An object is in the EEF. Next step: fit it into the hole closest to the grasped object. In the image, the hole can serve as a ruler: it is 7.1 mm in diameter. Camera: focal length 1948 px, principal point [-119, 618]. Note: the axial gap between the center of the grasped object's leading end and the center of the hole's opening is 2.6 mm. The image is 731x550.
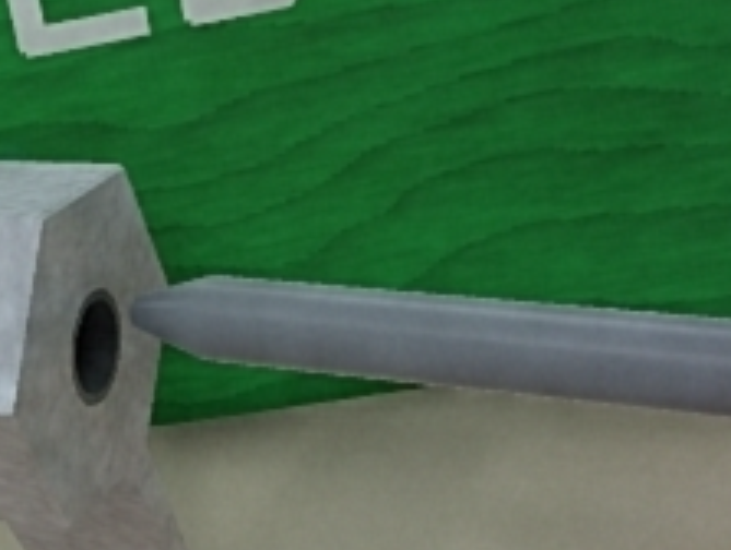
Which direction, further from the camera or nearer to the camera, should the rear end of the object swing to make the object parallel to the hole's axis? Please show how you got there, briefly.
Leading end at [133, 310]
30 mm back along its center line: [547, 350]
If it were straight, that would be at [555, 337]
The difference has a component of 5.3 px nearer to the camera
At about 3.57 px/mm, that's 5.3 / 3.57 = 1.5 mm
Its rear end leans asin(1.5 / 30) = 3° that way, so its leading end points further from the camera
So: further
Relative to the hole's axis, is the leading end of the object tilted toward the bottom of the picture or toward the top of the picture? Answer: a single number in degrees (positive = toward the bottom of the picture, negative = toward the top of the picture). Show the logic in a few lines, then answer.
Leading end at [133, 310]
30 mm back along its center line: [547, 350]
If it were straight, that would be at [555, 337]
The difference has a component of 14.0 px toward the bottom of the picture
At about 15.61 px/mm, that's 14.0 / 15.61 = 0.9 mm
Its rear end leans asin(0.9 / 30) = 2° that way, so its leading end points toward the top of the picture
So: -2
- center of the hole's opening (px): [96, 347]
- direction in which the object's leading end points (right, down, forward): [-0.82, -0.17, 0.54]
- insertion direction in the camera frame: [-0.85, -0.14, 0.51]
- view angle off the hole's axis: 65°
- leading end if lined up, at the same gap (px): [129, 349]
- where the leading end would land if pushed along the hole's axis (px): [101, 308]
